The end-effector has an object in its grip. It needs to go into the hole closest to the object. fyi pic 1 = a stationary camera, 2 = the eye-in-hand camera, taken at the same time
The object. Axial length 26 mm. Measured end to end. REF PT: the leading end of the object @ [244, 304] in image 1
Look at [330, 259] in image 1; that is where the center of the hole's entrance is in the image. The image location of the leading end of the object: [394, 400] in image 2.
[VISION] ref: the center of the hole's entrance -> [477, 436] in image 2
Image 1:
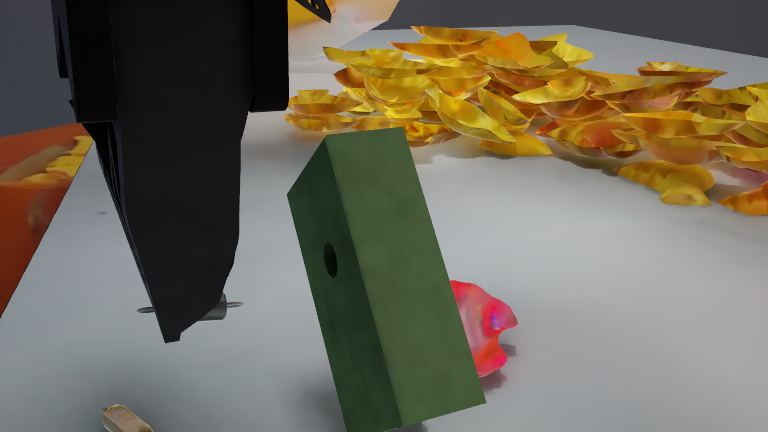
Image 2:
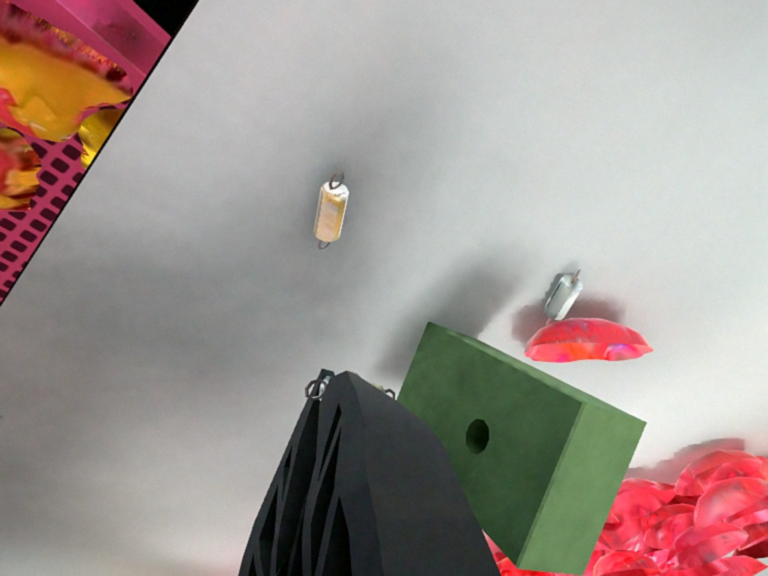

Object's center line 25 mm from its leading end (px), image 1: [141, 310]
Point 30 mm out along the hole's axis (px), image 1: [218, 279]
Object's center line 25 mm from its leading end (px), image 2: [310, 389]
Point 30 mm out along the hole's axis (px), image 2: [385, 413]
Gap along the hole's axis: 24.6 mm
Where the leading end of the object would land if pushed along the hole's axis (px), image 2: [466, 419]
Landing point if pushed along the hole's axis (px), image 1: [334, 286]
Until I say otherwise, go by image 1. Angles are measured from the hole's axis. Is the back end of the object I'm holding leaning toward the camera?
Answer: Yes.
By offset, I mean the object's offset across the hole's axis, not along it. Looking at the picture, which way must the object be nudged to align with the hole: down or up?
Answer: Up
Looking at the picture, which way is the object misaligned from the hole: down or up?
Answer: Down
